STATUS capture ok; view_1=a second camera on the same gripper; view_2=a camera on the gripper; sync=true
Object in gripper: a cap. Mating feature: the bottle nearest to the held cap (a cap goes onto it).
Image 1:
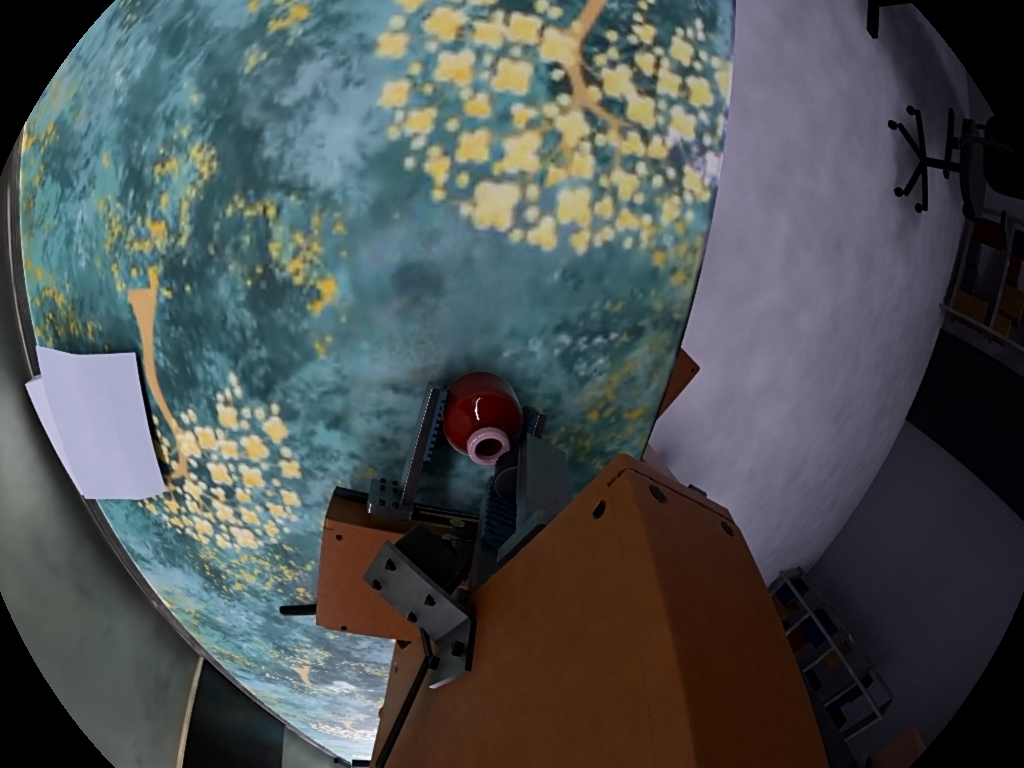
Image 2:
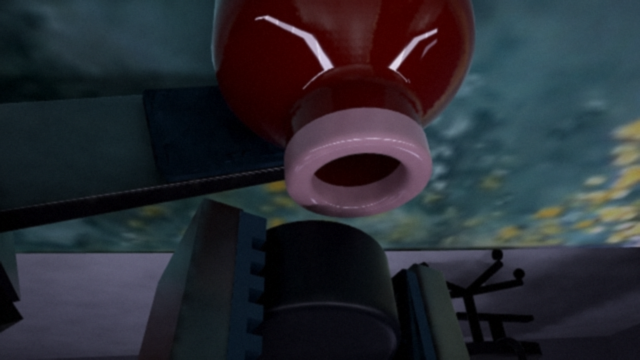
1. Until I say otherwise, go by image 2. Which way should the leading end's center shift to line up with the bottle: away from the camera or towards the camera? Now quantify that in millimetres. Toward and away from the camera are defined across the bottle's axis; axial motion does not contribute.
towards, 14 mm
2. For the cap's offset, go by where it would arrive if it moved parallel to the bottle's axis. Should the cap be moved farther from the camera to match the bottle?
No
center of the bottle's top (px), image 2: x=358, y=185
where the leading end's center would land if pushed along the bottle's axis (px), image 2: x=307, y=232
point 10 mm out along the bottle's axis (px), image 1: x=492, y=462
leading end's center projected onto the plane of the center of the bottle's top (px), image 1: x=516, y=460
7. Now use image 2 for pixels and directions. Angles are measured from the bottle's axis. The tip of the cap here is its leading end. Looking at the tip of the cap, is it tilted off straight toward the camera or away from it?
Away
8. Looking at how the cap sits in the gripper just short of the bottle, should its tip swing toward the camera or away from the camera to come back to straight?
Its tip should swing 15.5° toward the camera.
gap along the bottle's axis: 7 mm
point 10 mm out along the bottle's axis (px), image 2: x=366, y=247
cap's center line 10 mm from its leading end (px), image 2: x=312, y=328
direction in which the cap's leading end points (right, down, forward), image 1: [0.08, -0.45, 0.89]
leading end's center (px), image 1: x=519, y=468
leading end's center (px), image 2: x=309, y=273
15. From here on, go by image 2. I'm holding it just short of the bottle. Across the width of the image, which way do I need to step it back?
To the right.
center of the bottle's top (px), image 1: x=489, y=450
